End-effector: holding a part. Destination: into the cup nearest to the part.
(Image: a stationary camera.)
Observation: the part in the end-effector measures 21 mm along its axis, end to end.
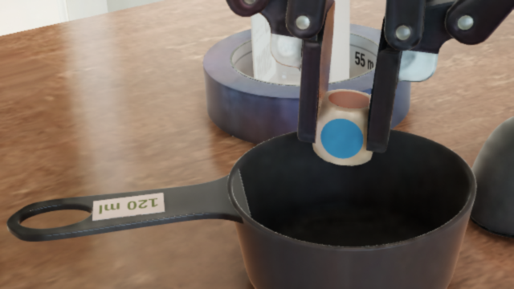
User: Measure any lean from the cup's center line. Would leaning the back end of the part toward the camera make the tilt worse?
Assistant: No

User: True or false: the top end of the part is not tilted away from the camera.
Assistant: False

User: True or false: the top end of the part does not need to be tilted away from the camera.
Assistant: True

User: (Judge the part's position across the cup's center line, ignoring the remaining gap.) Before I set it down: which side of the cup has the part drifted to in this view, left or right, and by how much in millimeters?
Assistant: Left, 2.6 millimeters

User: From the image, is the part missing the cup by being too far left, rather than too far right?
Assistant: Yes

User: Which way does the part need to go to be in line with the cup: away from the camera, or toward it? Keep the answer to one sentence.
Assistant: It needs to go toward the camera.

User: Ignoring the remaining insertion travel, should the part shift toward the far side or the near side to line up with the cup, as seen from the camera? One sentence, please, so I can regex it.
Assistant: It should shift toward the near side.

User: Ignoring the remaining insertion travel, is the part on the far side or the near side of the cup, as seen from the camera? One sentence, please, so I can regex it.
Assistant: It is on the far side.

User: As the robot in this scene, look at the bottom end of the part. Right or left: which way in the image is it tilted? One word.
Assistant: left

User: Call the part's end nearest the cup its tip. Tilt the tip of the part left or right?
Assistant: Right
